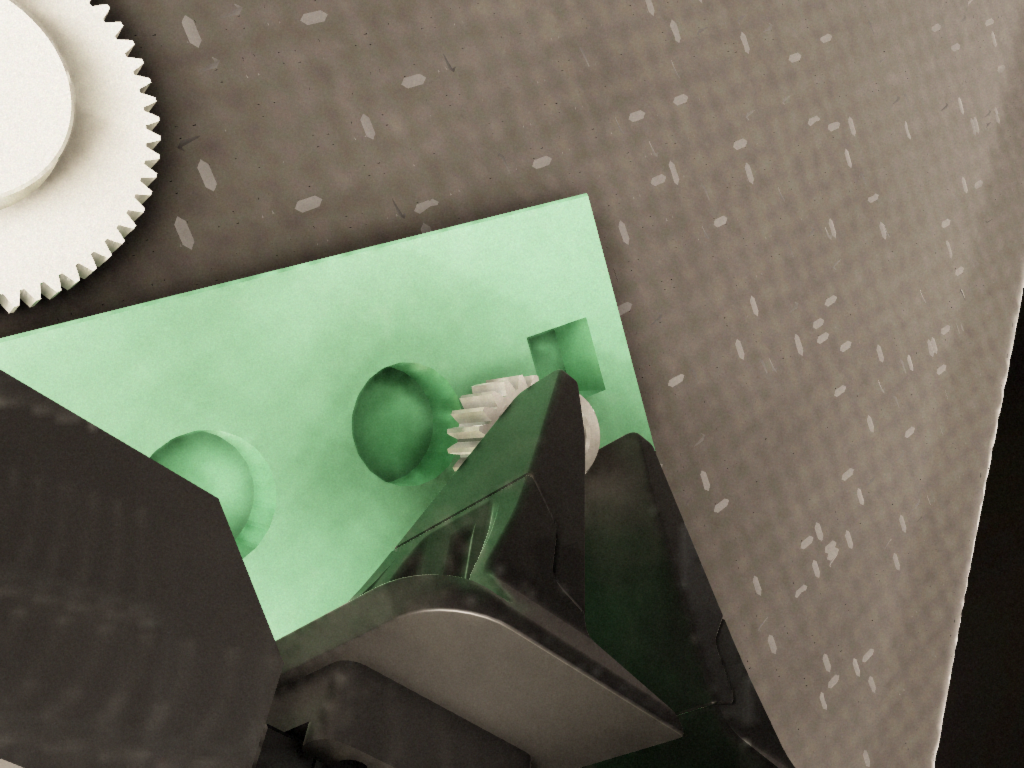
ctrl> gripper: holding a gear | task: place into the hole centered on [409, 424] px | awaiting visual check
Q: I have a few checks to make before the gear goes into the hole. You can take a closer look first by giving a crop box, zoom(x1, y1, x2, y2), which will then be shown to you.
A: zoom(260, 300, 580, 620)
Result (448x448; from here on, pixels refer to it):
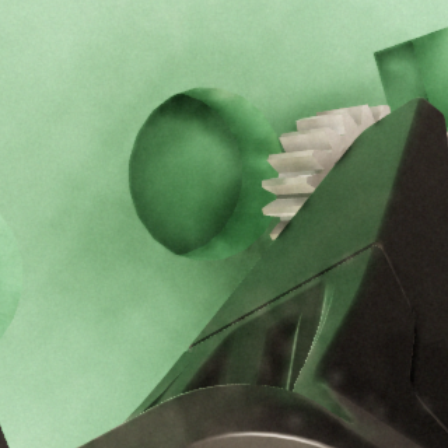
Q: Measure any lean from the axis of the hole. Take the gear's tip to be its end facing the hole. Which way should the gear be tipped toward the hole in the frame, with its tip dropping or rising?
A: rising
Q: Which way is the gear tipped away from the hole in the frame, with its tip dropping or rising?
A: dropping
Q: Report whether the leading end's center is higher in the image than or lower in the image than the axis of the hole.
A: Lower
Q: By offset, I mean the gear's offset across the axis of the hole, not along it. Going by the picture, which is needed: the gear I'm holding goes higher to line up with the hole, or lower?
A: higher
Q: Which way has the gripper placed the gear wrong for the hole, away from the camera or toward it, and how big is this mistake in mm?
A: Away from the camera, 14.0 mm.
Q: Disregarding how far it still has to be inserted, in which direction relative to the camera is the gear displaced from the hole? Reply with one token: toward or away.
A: away
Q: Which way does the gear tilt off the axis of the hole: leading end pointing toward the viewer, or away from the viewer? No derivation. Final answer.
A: Toward
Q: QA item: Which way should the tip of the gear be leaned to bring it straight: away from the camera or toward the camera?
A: The tip should be leaned 3° away from the camera.
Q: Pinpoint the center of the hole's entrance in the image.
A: (209,173)
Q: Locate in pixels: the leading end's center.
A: (332,195)
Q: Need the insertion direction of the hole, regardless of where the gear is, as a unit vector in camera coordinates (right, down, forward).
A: [-0.55, 0.04, 0.83]
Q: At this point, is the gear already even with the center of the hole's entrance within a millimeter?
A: No
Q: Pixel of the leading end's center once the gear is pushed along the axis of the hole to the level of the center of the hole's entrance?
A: (297,194)
